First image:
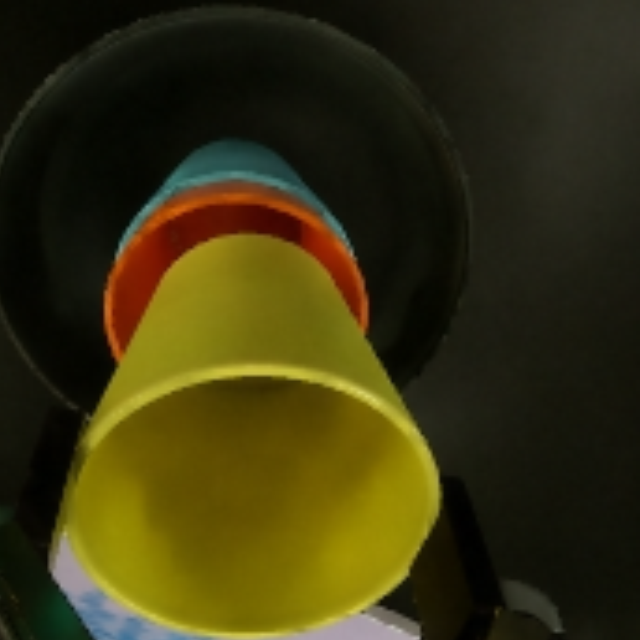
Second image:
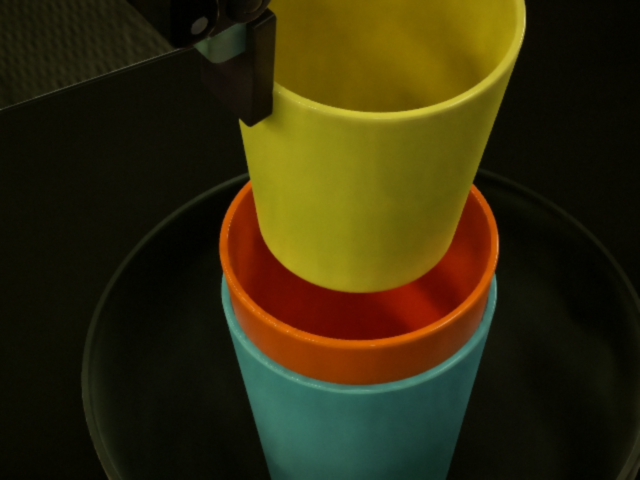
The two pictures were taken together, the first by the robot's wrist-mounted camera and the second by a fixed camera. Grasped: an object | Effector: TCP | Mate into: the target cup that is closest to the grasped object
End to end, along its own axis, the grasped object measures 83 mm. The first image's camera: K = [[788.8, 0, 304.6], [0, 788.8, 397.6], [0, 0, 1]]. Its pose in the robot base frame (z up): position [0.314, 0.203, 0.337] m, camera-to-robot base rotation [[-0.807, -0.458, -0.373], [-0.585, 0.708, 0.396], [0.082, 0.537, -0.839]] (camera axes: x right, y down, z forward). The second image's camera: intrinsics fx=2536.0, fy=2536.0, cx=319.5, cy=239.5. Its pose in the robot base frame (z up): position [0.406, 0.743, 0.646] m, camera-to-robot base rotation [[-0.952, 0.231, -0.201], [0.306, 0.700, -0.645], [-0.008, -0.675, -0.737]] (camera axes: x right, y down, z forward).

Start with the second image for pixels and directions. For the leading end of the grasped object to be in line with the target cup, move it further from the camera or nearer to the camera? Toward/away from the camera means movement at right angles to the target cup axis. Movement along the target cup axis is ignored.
nearer
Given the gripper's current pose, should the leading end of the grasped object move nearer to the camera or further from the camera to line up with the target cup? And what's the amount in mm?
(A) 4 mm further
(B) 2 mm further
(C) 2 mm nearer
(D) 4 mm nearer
D
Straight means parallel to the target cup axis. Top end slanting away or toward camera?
toward
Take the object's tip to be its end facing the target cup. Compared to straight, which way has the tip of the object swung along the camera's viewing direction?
Away from the camera
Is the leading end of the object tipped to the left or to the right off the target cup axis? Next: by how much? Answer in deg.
2.7° left
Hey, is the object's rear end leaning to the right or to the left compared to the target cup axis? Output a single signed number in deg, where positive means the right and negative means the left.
2.7
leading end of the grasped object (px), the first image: [247, 318]
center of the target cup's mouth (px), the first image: [237, 322]
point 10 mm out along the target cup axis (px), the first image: [238, 338]
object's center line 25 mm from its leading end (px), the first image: [249, 365]
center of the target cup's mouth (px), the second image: [359, 239]
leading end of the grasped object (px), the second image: [356, 219]
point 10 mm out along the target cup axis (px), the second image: [359, 215]
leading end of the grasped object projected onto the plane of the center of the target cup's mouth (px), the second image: [356, 228]
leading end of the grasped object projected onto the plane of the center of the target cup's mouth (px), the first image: [247, 312]
